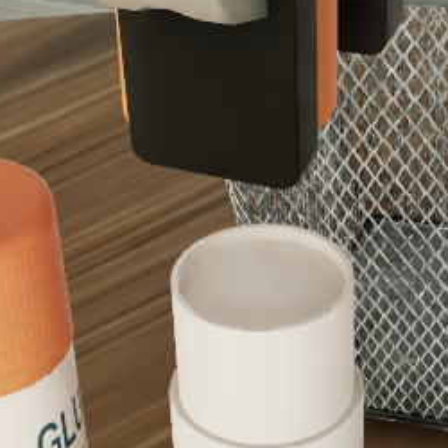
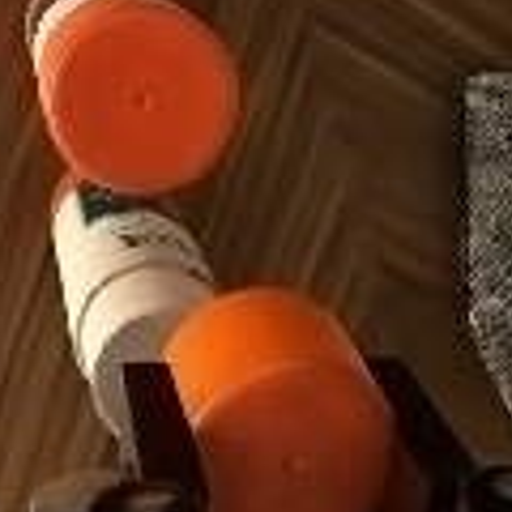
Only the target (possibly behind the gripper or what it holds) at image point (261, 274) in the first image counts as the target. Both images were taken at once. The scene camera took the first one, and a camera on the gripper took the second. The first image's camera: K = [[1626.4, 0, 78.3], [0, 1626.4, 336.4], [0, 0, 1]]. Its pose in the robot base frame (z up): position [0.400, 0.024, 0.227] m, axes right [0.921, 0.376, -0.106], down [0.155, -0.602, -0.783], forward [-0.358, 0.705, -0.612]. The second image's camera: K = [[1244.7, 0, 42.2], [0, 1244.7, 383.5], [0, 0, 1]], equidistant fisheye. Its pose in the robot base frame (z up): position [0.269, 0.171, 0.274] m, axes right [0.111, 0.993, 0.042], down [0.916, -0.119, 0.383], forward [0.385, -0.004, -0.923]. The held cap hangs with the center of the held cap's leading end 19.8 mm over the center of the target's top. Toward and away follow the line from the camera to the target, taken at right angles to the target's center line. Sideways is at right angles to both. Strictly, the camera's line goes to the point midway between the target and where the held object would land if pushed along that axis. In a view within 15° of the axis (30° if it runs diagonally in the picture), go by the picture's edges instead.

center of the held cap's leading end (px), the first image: (229, 100)
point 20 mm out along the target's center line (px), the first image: (255, 144)
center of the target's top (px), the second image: (168, 380)
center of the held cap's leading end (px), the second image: (256, 382)
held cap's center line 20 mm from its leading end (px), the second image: (285, 447)
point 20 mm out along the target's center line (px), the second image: (187, 435)
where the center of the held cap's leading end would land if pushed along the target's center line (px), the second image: (230, 332)
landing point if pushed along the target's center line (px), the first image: (236, 225)

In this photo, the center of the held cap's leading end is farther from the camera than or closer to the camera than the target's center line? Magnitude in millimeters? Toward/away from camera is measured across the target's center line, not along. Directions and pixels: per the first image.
farther, 11.7 mm

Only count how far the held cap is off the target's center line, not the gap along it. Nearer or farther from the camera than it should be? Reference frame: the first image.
farther

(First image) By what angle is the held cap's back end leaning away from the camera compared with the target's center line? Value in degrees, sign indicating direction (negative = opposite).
-2

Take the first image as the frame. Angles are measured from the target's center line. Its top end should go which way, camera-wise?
Away from the camera.

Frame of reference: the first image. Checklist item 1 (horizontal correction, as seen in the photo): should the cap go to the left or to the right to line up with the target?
Right

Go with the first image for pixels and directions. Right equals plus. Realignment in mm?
3.0 mm
